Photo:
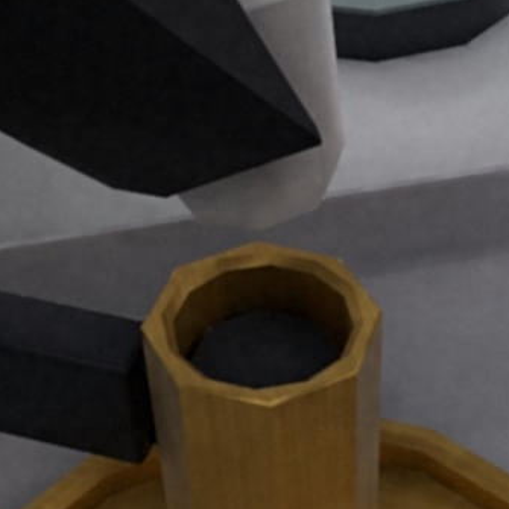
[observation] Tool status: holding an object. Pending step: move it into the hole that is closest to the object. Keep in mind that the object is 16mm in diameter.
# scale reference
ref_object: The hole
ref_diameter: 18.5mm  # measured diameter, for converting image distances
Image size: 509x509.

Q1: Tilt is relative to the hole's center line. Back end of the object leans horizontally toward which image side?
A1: Left

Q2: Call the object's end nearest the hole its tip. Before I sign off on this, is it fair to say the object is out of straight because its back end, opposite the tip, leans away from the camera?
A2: Yes

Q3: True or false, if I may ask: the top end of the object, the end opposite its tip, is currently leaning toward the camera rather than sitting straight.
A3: False
